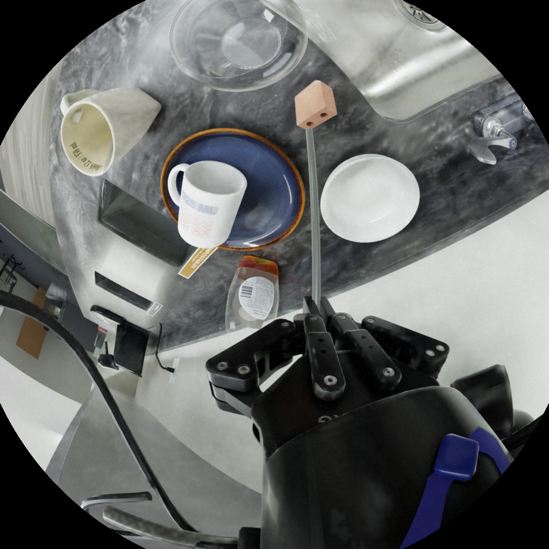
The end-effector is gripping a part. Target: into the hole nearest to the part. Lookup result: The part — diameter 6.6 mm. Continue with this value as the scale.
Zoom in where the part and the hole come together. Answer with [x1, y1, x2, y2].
[250, 80, 350, 180]
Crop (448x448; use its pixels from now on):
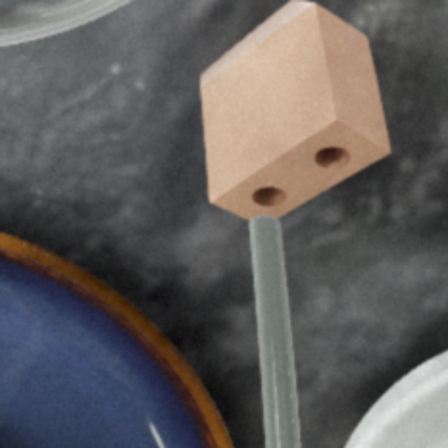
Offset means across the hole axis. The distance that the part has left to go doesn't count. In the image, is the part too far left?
Yes
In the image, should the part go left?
No
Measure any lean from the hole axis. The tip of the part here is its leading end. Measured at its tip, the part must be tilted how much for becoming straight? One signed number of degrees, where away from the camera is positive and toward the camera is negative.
-5°
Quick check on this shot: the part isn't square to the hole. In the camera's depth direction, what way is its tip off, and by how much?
Away from the camera, 5°
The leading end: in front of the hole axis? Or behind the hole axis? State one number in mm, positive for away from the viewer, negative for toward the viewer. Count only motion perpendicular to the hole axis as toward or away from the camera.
6
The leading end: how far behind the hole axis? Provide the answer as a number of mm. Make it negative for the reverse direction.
6
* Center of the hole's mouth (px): (269, 196)
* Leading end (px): (264, 223)
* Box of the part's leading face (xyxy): [249, 214, 279, 233]
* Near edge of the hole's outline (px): (268, 187)
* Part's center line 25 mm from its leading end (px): (272, 312)
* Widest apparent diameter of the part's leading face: 31 px
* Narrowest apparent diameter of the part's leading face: 19 px
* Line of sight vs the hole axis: 53 deg
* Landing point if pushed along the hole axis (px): (263, 212)
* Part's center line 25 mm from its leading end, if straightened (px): (272, 318)
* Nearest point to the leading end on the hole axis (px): (270, 208)
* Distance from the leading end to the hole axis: 6 mm
